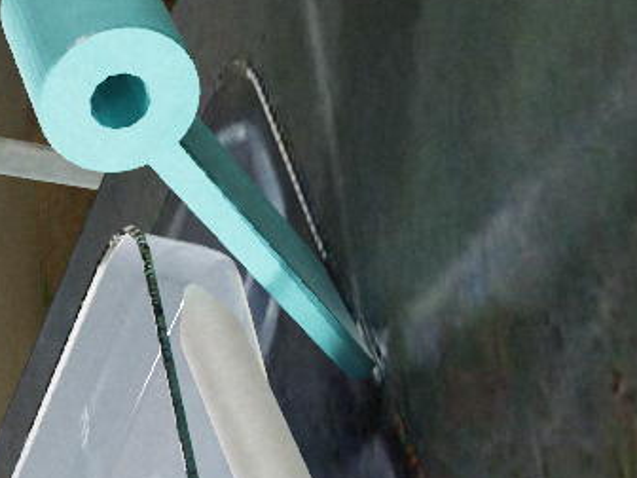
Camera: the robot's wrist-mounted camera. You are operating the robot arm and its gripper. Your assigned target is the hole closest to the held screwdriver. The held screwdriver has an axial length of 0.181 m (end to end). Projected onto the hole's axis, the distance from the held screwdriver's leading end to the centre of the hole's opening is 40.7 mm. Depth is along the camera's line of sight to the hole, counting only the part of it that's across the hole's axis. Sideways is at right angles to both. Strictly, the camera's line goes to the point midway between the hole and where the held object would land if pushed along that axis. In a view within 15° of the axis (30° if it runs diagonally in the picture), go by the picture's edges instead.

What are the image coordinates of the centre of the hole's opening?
[120, 101]
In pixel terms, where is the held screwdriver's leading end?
[192, 290]
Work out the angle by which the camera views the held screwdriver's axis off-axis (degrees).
31
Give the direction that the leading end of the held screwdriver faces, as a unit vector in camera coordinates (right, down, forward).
[-0.12, -0.51, 0.85]
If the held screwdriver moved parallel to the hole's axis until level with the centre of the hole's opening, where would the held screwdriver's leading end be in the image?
[99, 80]
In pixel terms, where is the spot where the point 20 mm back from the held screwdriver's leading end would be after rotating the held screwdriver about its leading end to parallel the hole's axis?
[250, 420]
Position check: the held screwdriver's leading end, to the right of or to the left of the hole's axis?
Left
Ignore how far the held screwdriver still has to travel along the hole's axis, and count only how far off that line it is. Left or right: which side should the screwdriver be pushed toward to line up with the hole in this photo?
right
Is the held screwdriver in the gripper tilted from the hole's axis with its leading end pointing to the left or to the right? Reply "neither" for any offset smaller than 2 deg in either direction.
neither
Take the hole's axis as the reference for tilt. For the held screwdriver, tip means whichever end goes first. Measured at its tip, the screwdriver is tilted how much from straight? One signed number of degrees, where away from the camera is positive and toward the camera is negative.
+5°
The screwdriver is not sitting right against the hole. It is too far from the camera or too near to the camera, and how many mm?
Too near to the camera, by 3.4 mm.
